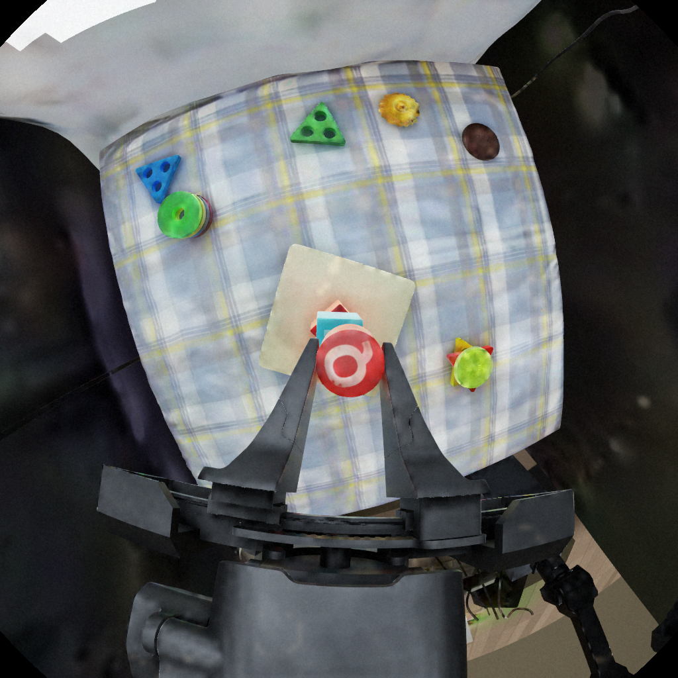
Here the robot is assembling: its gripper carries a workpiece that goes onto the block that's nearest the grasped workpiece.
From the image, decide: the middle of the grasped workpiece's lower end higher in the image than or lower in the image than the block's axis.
higher

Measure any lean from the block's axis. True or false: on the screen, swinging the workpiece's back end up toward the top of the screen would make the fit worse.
True

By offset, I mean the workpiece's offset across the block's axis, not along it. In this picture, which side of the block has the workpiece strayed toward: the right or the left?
It has strayed toward the right.

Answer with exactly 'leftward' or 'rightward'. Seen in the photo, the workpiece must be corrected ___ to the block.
leftward

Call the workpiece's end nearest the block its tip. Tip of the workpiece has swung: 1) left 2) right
2

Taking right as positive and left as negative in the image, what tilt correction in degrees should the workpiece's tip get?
-4.5°

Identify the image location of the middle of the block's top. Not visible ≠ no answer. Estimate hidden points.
(339, 341)

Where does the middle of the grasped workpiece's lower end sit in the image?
(349, 352)

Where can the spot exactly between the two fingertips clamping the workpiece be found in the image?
(346, 344)

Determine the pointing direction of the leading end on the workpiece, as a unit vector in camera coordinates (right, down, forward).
[0.02, -0.14, 0.99]

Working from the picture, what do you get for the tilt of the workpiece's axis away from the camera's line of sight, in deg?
10.6

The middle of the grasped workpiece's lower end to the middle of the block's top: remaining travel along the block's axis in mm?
Hard to tell when looking along the axis: probably 18 to 38 mm. A side view would settle it.

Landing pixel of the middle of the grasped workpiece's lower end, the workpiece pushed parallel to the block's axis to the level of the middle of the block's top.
(344, 338)
